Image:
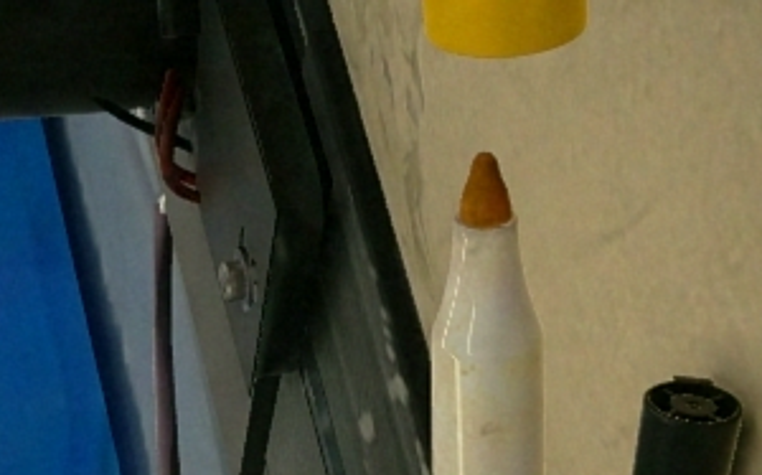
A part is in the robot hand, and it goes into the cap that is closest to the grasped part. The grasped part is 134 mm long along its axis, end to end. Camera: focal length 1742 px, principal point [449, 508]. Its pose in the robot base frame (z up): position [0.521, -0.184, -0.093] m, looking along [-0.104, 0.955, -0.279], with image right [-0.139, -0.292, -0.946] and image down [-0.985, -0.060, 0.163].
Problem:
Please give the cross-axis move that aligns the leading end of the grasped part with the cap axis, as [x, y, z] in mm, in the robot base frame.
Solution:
[2.9, 4.4, -3.8]
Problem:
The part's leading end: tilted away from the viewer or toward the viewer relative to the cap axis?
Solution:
away
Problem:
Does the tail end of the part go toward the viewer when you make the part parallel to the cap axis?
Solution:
no
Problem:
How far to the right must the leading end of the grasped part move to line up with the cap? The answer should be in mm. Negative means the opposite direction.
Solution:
+2.0
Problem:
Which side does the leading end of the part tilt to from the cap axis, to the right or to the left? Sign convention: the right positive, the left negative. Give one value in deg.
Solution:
+3
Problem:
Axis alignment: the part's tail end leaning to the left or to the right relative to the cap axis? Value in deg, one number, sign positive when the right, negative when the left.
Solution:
-3
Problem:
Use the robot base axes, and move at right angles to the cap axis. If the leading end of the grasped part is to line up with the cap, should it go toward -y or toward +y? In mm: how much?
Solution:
4.4 mm +y
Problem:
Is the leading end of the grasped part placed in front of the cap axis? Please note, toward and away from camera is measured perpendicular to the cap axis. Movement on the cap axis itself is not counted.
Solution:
yes
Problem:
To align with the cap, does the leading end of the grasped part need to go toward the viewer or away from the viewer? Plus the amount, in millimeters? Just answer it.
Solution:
6.2 mm away
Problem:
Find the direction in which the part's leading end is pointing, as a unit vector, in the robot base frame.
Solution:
[0.89, -0.46, 0.04]
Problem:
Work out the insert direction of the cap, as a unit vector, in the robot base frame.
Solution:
[0.87, -0.49, 0.11]
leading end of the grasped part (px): [485, 153]
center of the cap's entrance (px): [506, 27]
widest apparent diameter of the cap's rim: 140 px
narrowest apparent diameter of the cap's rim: 51 px
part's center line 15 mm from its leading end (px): [488, 356]
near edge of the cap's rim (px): [509, 54]
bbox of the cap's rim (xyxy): [437, 2, 577, 54]
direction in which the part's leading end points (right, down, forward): [-0.02, -0.84, -0.54]
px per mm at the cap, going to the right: 15.1
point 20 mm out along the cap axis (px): [523, 292]
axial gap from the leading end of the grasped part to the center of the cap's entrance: 6.0 mm
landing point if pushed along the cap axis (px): [478, 65]
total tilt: 5°
